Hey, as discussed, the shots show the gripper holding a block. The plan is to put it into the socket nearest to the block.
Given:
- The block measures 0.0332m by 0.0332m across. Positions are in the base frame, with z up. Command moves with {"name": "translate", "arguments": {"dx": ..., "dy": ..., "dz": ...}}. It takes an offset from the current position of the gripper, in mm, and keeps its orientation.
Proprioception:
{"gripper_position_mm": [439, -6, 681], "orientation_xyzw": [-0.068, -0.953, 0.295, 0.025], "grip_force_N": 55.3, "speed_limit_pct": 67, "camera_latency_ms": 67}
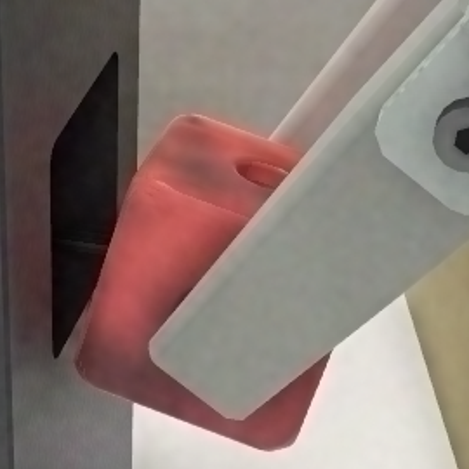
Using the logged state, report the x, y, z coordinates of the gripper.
[439, -6, 681]
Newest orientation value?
[-0.068, -0.953, 0.295, 0.025]
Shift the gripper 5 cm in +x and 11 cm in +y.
{"name": "translate", "arguments": {"dx": 50, "dy": 110, "dz": 0}}
